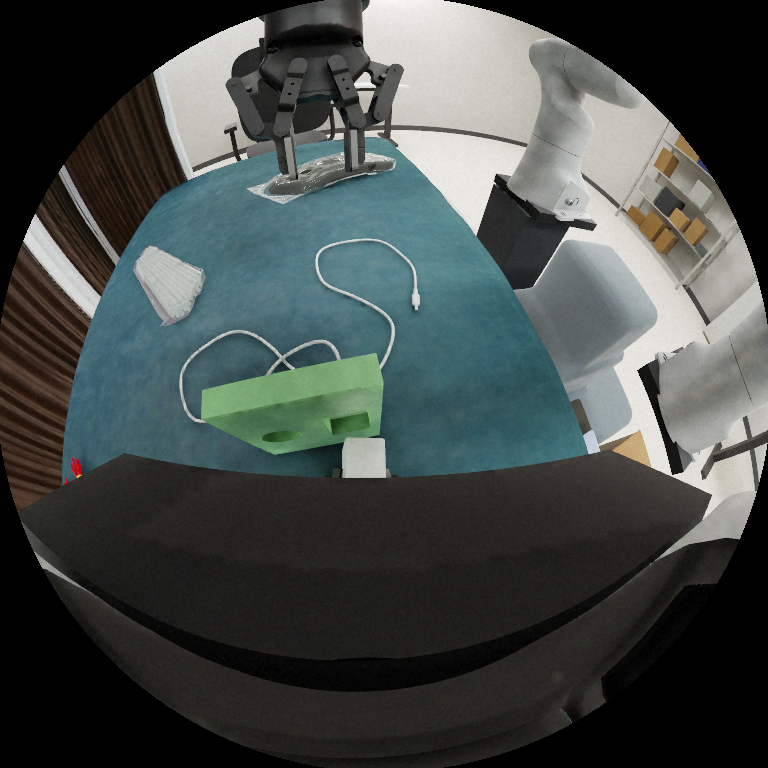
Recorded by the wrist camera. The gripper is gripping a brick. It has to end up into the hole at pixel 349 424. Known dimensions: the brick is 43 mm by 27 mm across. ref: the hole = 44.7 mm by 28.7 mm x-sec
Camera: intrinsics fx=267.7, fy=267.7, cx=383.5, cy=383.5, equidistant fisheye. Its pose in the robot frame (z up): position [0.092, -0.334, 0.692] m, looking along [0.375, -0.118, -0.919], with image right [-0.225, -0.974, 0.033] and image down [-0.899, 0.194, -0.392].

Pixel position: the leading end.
x=361, y=443
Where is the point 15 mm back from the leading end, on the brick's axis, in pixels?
x=361, y=463
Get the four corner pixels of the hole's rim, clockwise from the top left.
x=321, y=419, x=369, y=409, x=370, y=427, x=332, y=435
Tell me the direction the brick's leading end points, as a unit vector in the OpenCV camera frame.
[-0.03, -0.91, 0.42]
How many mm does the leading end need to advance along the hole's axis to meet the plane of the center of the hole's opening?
10 mm
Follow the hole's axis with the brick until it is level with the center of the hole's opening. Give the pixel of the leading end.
x=358, y=430
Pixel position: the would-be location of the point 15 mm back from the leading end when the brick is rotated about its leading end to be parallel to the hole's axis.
x=366, y=463
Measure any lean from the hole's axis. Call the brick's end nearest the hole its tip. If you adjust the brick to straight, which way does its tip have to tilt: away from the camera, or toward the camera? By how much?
Toward the camera, 2 degrees
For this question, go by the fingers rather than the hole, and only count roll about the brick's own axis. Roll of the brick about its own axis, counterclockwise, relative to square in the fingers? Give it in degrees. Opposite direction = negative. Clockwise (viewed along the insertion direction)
-5
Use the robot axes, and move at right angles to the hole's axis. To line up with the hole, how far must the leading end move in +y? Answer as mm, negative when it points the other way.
5
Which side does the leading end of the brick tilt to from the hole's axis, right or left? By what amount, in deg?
11° right
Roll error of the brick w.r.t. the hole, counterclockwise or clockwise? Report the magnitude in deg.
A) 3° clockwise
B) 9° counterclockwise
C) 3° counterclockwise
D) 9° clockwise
D
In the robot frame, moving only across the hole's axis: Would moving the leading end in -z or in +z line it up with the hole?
+z
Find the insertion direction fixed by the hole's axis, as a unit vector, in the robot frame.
[1.00, 0.00, 0.00]
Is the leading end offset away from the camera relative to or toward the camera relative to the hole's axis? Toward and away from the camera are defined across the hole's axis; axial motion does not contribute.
away
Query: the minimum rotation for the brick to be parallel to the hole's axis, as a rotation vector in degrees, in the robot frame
[0, -2, 11]
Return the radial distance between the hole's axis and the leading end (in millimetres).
25
